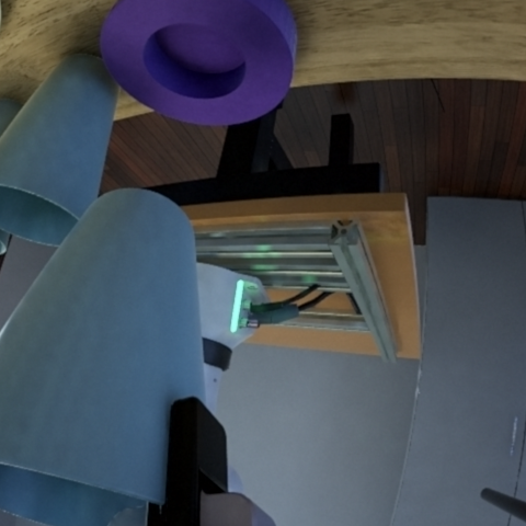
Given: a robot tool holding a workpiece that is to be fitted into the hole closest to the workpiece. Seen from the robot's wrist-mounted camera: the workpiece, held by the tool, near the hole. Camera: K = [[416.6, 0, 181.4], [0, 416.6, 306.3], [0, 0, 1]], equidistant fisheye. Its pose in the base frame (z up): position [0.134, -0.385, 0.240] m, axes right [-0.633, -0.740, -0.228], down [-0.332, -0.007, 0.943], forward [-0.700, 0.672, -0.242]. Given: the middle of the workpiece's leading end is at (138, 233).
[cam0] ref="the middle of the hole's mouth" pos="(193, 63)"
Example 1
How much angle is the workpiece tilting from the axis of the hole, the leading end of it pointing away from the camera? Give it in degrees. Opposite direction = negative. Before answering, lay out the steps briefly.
If it were straight, the workpiece would be seen about 68° from end-on
It's seen about 41° from end-on
Its back end leans 68 - 41 = 27° nearer to the camera, so its leading end points further from the camera
=> 27
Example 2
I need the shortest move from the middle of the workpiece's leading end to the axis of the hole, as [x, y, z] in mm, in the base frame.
[3.4, -5.2, 0.0]
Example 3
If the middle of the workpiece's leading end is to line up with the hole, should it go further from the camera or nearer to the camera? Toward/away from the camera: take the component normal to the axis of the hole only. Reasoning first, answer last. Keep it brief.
Leading end at (138, 233), hole at (193, 63)
Gap along the axis ≈ 111.5 mm
Pushed straight in, it lands at (190, 70)
Its miss has a component of 7.3 px further from the camera
Scale that way ≈ 1.17 px/mm
Offset = 7.3 / 1.17 = 6.2 mm
=> nearer
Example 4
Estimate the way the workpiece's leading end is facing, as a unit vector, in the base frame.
[-0.27, 0.36, -0.89]
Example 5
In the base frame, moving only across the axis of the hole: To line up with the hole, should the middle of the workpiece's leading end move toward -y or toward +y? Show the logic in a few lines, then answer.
Move to the right ≈ 0.4 mm, along [-0.79, -0.61, 0.00]
Move further from the camera ≈ -6.2 mm, along [-0.61, 0.79, 0.00]
y: 0.4 × -0.61 + -6.2 × 0.79 = -5.1 mm
=> -y
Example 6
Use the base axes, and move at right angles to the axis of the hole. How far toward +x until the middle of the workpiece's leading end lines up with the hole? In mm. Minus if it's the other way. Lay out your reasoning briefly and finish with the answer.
Move to the right ≈ 0.4 mm, along [-0.79, -0.61, 0.00]
Move further from the camera ≈ -6.2 mm, along [-0.61, 0.79, 0.00]
x: 0.4 × -0.79 + -6.2 × -0.61 = 3.5 mm
=> 3.5
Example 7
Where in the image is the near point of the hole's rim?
(206, 26)
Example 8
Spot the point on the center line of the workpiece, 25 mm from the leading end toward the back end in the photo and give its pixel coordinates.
(127, 269)
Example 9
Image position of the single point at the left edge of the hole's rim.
(143, 49)
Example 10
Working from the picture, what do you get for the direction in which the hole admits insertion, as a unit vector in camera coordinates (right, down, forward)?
[0.23, -0.94, 0.24]
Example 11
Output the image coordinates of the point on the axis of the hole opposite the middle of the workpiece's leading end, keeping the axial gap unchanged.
(140, 228)
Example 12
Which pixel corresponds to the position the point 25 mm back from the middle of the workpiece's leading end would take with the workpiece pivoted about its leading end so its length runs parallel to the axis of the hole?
(124, 282)
